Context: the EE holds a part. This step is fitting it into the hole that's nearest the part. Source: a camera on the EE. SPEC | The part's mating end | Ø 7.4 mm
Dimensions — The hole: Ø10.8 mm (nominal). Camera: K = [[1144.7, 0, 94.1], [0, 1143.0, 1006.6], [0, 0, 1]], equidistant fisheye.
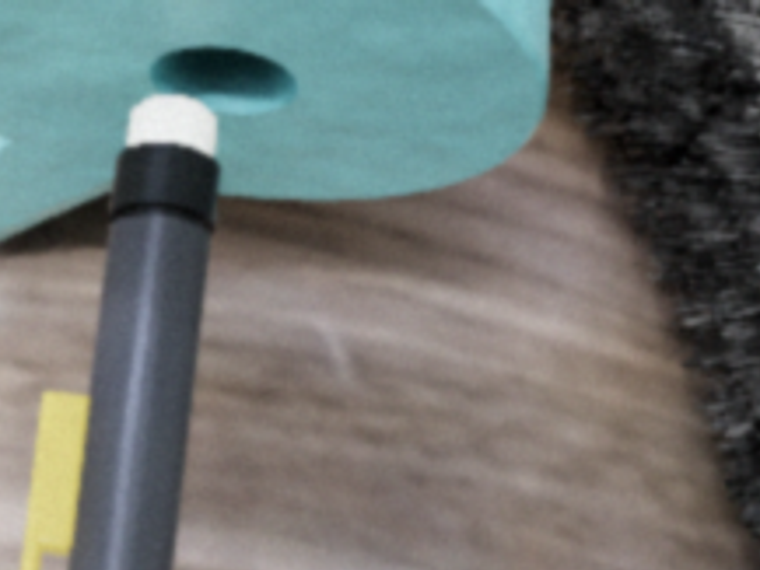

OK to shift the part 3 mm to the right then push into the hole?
No. Swing the part's tail end 3.4 deg further from the camera, pivoting on its leading end. Then make that move, and push it straight in.
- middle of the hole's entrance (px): [223, 81]
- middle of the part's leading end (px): [175, 110]
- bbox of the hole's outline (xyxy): [149, 46, 298, 114]
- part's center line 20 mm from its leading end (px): [145, 349]
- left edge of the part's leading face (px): [132, 106]
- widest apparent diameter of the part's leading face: 87 px
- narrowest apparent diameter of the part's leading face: 40 px
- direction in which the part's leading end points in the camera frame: [0.11, -0.96, -0.25]
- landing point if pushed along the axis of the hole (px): [179, 77]
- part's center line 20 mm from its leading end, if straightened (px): [143, 354]
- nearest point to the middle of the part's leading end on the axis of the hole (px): [219, 114]
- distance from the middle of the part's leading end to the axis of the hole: 3 mm
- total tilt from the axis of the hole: 3.4 deg
